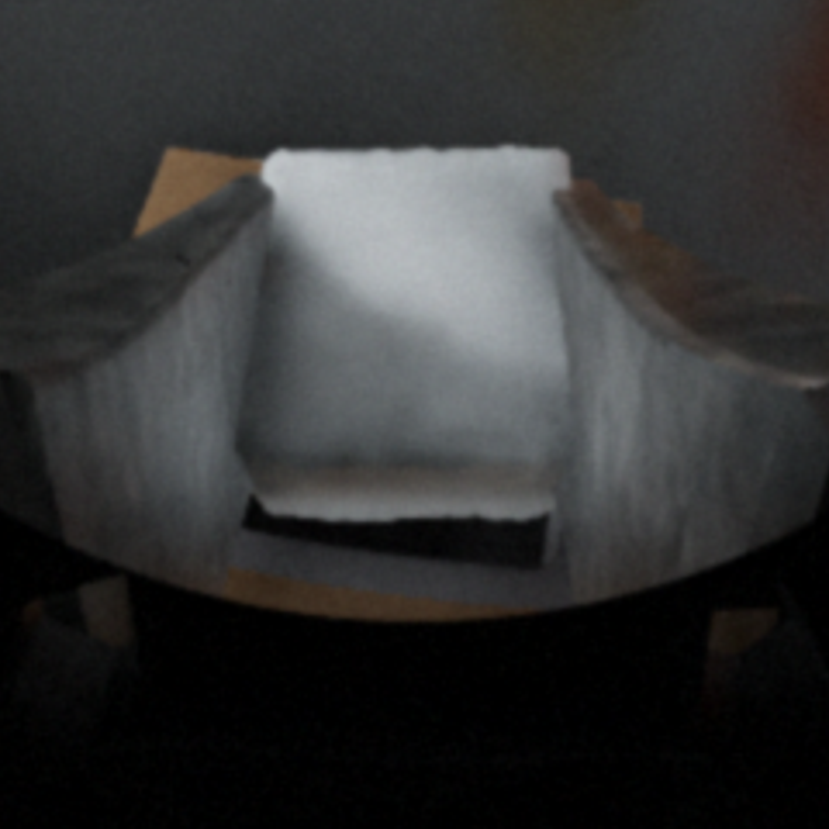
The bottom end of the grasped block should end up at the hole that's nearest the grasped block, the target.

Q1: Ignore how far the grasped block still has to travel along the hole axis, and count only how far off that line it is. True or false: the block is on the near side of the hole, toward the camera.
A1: False

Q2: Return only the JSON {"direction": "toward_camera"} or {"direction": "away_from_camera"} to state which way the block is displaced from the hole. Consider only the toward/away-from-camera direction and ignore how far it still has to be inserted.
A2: {"direction": "away_from_camera"}

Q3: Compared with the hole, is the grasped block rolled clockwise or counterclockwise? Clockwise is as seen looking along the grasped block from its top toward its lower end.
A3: counterclockwise

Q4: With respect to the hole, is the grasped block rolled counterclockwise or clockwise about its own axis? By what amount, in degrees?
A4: counterclockwise, 8°

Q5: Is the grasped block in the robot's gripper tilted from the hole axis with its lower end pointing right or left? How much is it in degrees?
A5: right, 1°

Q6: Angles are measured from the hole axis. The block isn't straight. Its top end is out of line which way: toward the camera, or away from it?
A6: toward

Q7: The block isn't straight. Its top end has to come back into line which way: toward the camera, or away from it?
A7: away
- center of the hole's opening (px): (409, 398)
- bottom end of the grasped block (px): (407, 384)
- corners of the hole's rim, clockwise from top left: (285, 242), (579, 278), (558, 574), (209, 522)
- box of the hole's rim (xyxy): [209, 242, 579, 574]
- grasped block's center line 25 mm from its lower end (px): (407, 300)
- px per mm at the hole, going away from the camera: 7.4
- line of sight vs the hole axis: 24°
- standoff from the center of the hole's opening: 2.0 mm
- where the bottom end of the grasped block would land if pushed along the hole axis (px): (407, 391)
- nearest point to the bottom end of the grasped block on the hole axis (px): (409, 391)
